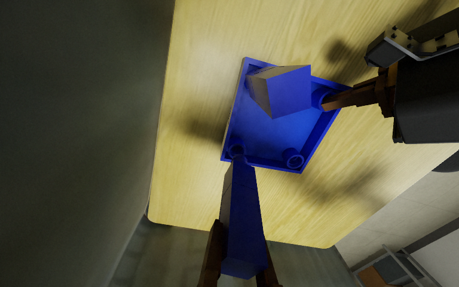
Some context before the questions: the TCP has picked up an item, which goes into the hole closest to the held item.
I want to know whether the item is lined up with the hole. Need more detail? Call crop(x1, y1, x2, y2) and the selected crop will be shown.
crop(190, 100, 300, 210)
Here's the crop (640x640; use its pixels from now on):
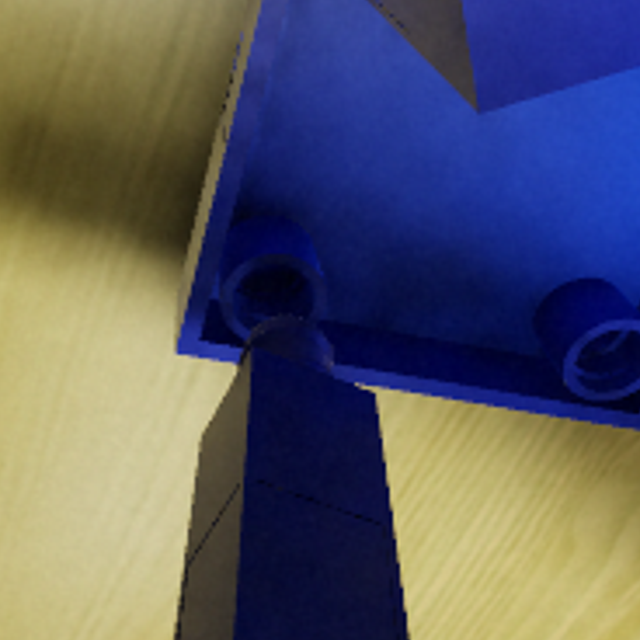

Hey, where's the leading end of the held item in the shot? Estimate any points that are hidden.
(286, 347)

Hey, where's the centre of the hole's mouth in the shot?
(273, 300)

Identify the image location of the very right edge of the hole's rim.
(315, 293)

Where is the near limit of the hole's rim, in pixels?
(266, 265)

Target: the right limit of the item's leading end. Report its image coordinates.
(327, 343)

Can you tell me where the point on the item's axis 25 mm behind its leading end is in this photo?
(285, 416)

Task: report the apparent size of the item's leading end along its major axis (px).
81

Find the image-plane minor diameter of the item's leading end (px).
65

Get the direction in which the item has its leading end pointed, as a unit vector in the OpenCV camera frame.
[0.06, -0.52, 0.85]

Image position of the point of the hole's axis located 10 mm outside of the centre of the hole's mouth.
(276, 319)

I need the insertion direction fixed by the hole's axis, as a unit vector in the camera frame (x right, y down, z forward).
[-0.05, -0.48, 0.88]

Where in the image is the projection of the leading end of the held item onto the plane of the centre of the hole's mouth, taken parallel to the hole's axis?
(273, 277)

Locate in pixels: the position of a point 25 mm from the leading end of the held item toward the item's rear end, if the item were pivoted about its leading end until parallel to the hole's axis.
(298, 412)

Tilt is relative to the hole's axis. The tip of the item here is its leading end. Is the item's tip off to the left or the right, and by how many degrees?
The right, 7°

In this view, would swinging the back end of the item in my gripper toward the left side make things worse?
Yes

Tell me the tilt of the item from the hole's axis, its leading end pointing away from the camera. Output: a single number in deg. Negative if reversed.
-1

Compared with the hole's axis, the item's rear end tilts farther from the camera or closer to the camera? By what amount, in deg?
1° farther

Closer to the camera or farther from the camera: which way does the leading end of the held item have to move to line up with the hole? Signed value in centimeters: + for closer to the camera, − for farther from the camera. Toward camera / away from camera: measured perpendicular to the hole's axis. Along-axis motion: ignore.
-0.80

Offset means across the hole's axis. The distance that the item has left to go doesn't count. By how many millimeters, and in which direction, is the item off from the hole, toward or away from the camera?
8.0 mm toward the camera
